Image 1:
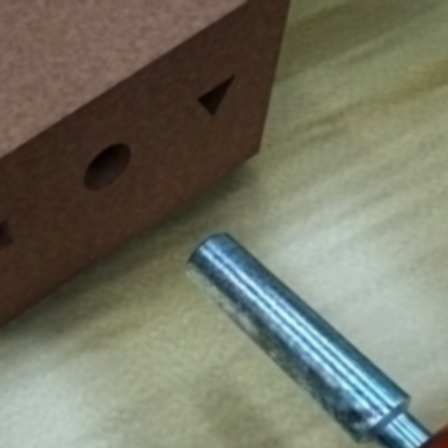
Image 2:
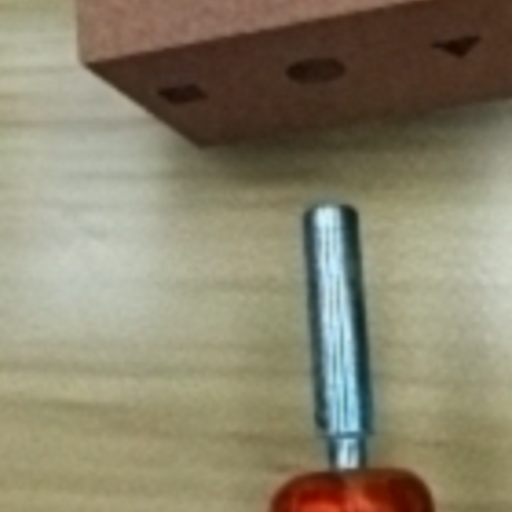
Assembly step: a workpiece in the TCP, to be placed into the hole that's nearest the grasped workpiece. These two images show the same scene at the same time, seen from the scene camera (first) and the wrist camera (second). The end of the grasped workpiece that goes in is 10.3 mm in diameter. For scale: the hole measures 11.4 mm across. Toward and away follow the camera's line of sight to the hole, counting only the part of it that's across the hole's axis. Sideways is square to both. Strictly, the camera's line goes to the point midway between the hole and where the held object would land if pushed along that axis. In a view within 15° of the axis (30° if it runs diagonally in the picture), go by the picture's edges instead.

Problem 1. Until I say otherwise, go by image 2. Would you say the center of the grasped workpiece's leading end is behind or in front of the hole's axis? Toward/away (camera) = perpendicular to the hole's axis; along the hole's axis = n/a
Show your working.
Image 2: leading end at [329, 213], hole at [316, 71]
Image 1: leading end at [206, 254], hole at [107, 167]
Let g be the gap along the axis, d the offset away from image 2's camera, and s the offset to the right in image 2
s ≈ 0.4 mm
In image 2 it looks 24.8 mm out along the axis: 0.92 g + 0.39 d = 24.8
In image 1 it looks 2.1 mm across the axis (right is positive): -0.59 d + 0.81 s = 2.1
Solving: g = 28.2 mm, d = -3.0 mm
Answer: In front

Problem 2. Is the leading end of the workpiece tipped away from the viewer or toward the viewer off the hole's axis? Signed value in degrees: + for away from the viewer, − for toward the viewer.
5
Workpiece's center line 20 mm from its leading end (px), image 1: [288, 331]
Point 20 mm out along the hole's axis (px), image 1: [171, 235]
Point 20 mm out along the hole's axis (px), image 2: [324, 174]
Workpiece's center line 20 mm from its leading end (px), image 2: [337, 320]
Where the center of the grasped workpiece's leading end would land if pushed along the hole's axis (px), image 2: [317, 64]
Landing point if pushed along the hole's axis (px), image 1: [111, 155]

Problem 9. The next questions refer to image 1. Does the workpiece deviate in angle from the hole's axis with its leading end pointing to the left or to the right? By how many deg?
3° left

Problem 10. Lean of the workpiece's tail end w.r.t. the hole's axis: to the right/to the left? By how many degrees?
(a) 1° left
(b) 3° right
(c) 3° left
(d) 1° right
b
